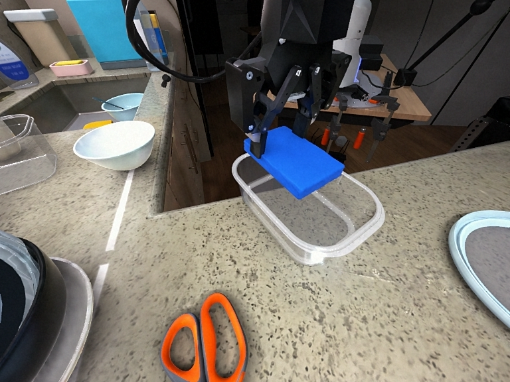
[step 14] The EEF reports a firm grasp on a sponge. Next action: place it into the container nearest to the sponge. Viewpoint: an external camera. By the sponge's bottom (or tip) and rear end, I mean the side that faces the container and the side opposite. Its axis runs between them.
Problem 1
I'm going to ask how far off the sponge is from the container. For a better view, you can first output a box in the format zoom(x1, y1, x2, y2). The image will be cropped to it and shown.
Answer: zoom(140, 70, 400, 330)
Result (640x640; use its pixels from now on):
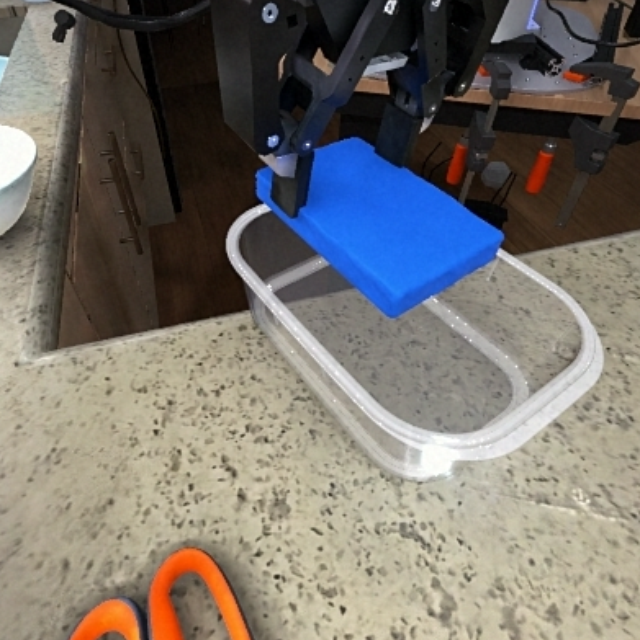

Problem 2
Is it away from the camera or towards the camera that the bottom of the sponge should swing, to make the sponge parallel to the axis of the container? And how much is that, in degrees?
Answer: 0°

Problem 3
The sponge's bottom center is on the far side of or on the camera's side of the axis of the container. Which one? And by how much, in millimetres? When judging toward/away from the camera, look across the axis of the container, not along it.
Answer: 18 mm to the far side

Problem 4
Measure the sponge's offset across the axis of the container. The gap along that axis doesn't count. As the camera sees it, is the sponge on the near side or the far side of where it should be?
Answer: the far side
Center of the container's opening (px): (392, 273)
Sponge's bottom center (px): (367, 225)
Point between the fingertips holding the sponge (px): (337, 196)
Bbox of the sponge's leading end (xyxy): [253, 159, 498, 322]
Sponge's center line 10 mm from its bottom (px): (370, 210)
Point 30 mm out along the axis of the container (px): (401, 227)
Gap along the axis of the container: 15 mm
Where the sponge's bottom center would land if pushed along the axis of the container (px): (364, 247)
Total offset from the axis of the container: 25 mm
